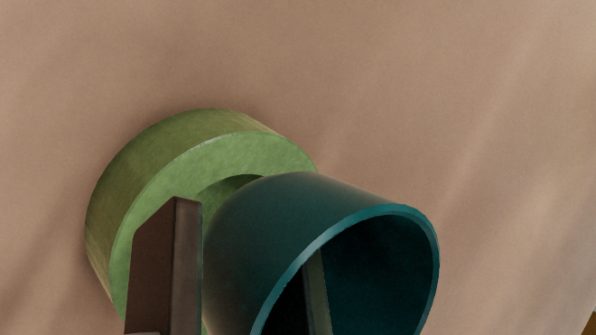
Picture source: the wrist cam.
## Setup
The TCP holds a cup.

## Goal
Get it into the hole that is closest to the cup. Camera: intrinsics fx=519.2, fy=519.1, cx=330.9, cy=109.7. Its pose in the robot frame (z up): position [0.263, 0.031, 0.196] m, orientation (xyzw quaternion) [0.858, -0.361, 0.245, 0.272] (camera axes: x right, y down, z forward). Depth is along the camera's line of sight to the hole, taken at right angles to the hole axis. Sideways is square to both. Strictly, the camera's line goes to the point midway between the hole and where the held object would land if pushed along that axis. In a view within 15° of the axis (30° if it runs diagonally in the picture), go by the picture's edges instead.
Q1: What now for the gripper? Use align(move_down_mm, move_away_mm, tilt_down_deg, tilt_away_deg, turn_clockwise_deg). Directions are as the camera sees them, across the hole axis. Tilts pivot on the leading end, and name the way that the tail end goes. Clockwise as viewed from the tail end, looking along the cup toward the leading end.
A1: align(8.1, 30.5, 0, 0, 0)
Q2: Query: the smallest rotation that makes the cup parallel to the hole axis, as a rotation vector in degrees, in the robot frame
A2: [0, 0, 0]
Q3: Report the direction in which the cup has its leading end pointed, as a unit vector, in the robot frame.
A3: [0.00, 0.00, -1.00]
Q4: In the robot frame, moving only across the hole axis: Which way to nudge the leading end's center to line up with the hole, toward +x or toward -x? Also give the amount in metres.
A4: 0.0111 m -x
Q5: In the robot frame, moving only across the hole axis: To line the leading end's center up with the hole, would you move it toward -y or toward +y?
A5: -y
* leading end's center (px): (262, 239)
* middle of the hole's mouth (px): (231, 243)
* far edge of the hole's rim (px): (268, 277)
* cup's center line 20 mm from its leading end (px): (299, 272)
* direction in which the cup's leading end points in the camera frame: [-0.62, -0.29, 0.73]
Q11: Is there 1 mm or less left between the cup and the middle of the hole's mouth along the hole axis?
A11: no
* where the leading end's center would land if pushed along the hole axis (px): (203, 185)
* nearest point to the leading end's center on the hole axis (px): (291, 302)
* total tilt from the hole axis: 0°
